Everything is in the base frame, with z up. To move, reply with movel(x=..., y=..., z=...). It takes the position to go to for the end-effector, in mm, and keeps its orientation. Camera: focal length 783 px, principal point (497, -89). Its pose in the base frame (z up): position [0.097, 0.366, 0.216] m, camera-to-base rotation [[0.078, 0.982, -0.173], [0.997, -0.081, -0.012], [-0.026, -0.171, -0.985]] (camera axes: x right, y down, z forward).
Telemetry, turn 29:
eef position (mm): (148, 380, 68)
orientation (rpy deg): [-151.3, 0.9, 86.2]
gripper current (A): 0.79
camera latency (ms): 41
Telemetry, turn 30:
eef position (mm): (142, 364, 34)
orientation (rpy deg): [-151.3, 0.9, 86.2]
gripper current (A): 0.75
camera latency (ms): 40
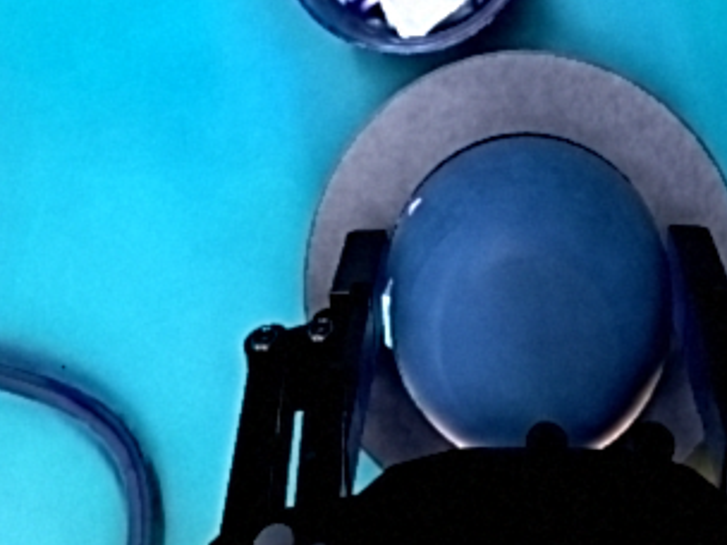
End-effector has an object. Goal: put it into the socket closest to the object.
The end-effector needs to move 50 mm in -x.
movel(x=92, y=364, z=34)

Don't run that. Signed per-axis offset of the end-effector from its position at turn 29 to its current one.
(-6, -16, -34)
